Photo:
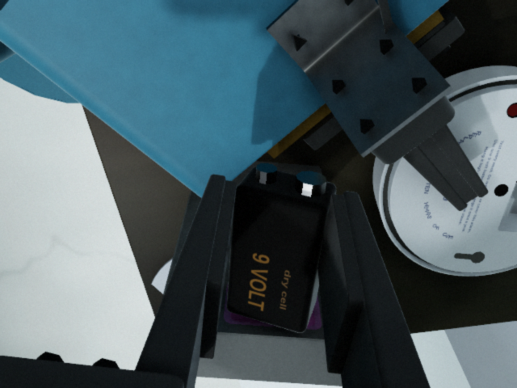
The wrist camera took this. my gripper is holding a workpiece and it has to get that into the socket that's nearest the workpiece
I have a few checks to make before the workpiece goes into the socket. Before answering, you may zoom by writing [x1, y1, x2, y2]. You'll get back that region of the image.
[110, 120, 370, 380]
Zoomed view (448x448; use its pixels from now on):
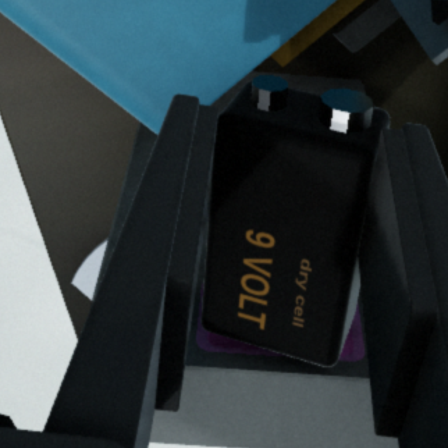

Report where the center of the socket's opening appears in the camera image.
(280, 317)

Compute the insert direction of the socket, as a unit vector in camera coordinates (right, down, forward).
[-0.08, 0.87, 0.48]

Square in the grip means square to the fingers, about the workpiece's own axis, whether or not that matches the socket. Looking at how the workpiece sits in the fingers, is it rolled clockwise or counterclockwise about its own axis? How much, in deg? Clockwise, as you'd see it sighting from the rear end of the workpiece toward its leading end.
clockwise, 16.6°

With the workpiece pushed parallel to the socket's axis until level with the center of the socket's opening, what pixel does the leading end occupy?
(278, 326)

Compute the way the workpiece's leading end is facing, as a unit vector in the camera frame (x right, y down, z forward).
[-0.09, 0.87, 0.48]

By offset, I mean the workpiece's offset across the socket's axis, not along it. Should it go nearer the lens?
No

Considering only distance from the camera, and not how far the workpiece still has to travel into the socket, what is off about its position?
It is too close to the camera

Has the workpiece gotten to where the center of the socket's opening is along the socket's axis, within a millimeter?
yes

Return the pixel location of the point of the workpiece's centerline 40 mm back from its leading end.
(302, 135)

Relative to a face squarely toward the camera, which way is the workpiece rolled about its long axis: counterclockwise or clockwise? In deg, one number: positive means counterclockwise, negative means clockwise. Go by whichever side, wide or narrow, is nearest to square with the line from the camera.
-12.2

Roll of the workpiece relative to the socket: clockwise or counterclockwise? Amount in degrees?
clockwise, 18.0°

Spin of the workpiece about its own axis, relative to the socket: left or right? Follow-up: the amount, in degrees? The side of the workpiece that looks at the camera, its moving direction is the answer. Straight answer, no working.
left, 18.0°

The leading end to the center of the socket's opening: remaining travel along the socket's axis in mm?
0.6 mm

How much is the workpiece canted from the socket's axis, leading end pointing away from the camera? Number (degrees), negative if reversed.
-0.1

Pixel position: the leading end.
(278, 324)
